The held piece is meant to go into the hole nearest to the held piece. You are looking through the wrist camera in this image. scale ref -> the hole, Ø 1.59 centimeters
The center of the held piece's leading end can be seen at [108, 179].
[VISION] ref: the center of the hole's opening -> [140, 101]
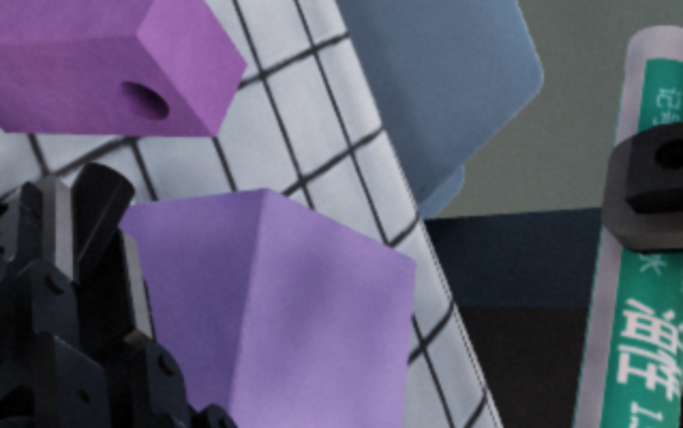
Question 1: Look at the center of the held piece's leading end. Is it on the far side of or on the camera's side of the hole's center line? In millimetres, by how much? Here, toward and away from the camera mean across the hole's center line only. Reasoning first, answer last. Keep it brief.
Leading end at [108, 179], hole at [140, 101]
Gap along the axis ≈ 21.3 mm
Pushed straight in, it lands at [142, 111]
Its miss has a component of 8.2 px away from the camera
Scale that way ≈ 1.85 px/mm
Offset = 8.2 / 1.85 = 4.4 mm
Answer: far side, 4.4 mm
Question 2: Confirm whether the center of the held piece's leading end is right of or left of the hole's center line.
right
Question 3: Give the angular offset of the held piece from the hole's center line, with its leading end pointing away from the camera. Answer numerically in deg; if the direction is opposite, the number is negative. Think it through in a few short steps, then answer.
Leading end at [108, 179]
10 mm back along its center line: [90, 213]
If it were straight, that would be at [91, 213]
The difference has a component of 0.1 px away from the camera
At about 1.48 px/mm, that's 0.1 / 1.48 = 0.1 mm
Its tail end leans asin(0.1 / 10) = 1° that way, so its leading end points towards the camera
Answer: -1
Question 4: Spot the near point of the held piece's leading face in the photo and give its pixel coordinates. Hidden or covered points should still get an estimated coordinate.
[114, 168]
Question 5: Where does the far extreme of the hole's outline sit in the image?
[134, 114]
